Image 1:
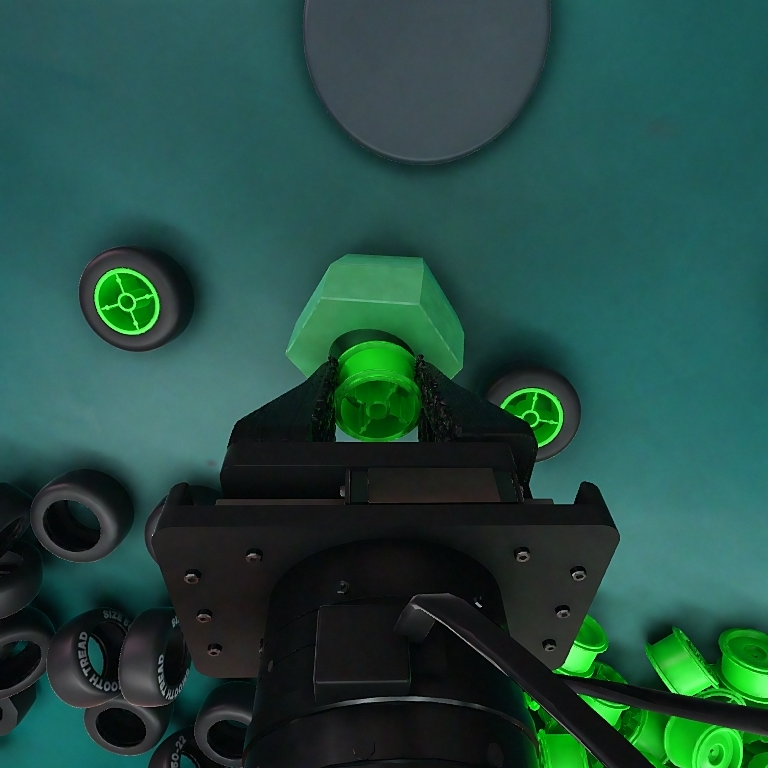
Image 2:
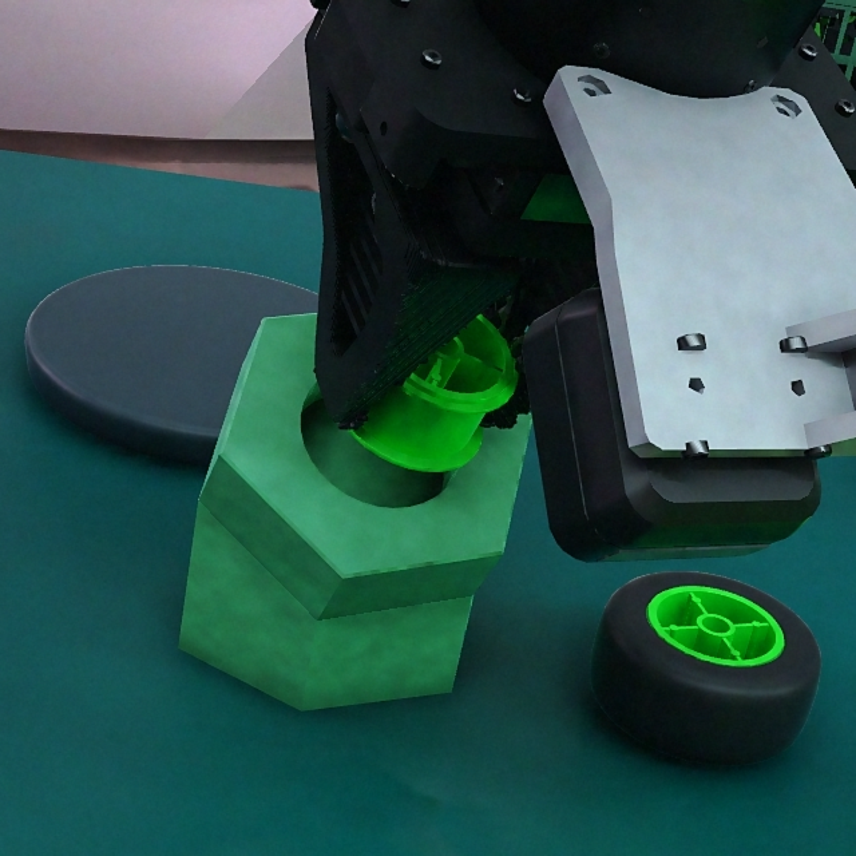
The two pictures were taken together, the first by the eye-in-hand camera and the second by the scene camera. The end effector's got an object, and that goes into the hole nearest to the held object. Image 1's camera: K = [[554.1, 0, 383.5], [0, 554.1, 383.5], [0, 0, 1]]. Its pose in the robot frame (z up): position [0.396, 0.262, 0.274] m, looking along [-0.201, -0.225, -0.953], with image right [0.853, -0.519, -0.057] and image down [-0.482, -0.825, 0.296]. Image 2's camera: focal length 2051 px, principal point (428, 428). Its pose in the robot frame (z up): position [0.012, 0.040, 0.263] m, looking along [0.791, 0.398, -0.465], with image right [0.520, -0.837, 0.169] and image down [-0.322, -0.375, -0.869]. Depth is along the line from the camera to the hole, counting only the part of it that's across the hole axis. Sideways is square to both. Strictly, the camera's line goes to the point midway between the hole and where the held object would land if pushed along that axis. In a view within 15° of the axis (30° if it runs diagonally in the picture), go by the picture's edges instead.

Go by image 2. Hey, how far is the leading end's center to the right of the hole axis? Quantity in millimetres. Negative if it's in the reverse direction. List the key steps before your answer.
Leading end at (403, 414), hole at (382, 433)
Gap along the axis ≈ 7.3 mm
Pushed straight in, it lands at (393, 431)
Its miss has a component of 9.1 px to the right
Scale that way ≈ 4.71 px/mm
Offset = 9.1 / 4.71 = 1.9 mm
So: 1.9

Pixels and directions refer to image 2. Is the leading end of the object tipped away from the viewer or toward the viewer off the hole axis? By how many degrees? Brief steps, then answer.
If it were straight, the object would be seen about 36° from end-on
It's seen about 50° from end-on
Its rear end leans 50 - 36 = 14° away from the viewer, so its leading end points toward the viewer
So: 14° toward

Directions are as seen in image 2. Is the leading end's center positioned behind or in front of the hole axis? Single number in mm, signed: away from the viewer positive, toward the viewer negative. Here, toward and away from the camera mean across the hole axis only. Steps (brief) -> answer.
Image 2: leading end at (403, 414), hole at (382, 433)
Image 1: leading end at (376, 375), hole at (372, 362)
Let g be the gap along the axis, d the offset away from image 2's camera, and s the offset to the right in image 2
s ≈ 1.9 mm
In image 2 it looks 5.6 mm out along the axis: 0.57 g + 0.82 d = 5.6
In image 1 it looks 4.9 mm out along the axis: 0.72 g - 0.58 d + 0.37 s = 4.9
Solving: g = 7.3 mm, d = 1.8 mm
So: 1.8
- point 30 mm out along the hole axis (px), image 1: (360, 419)
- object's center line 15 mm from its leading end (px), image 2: (431, 366)
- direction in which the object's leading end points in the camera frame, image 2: [-0.39, 0.66, 0.64]
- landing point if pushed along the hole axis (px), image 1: (378, 362)

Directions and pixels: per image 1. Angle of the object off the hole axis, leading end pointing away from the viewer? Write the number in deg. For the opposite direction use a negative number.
12

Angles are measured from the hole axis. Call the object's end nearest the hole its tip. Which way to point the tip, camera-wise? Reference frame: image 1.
Toward the camera.
